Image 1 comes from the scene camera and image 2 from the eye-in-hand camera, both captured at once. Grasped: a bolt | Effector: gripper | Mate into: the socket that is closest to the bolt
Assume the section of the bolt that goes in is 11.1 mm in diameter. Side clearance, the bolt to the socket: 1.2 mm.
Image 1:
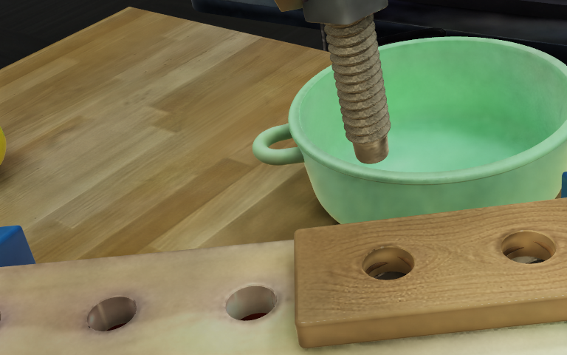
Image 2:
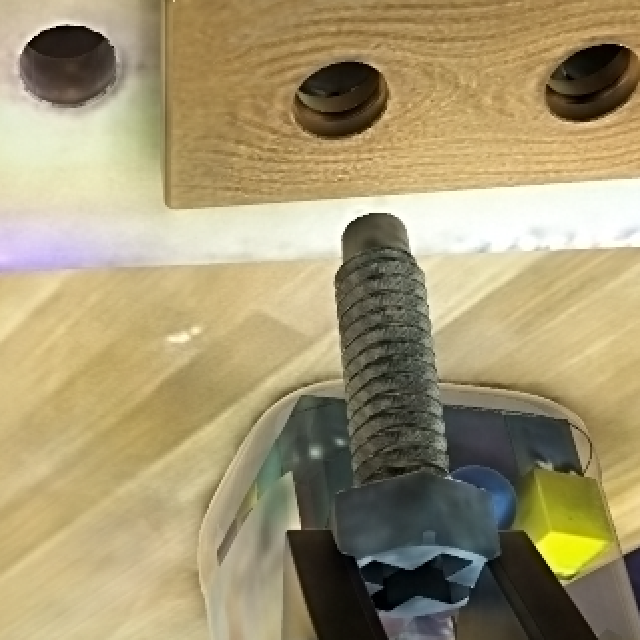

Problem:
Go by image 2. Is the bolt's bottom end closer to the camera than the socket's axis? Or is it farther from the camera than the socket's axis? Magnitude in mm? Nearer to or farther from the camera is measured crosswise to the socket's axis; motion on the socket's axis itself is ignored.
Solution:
closer, 5.3 mm
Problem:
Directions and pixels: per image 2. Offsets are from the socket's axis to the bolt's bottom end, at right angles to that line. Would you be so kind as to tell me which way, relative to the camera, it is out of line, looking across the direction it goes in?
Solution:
Toward the camera
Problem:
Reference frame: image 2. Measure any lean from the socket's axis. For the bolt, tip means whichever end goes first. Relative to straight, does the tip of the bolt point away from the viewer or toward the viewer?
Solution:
toward
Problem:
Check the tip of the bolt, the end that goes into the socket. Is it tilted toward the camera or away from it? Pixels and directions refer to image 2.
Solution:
Toward the camera
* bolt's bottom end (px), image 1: (372, 155)
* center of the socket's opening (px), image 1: (388, 262)
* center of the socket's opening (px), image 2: (341, 101)
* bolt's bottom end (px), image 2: (373, 231)
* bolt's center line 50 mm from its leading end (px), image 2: (411, 577)
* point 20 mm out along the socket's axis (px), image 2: (363, 202)
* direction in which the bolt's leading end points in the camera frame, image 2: [-0.01, -0.89, 0.45]
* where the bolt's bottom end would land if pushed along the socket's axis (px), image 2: (338, 72)
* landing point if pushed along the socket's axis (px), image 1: (382, 250)
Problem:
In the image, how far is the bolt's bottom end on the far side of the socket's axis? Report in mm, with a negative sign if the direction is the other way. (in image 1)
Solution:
5.2
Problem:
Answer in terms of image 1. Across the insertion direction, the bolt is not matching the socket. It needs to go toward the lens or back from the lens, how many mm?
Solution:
Toward the lens, 5.2 mm.
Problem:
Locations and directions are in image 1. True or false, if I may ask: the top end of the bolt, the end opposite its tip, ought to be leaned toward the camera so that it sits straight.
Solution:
False
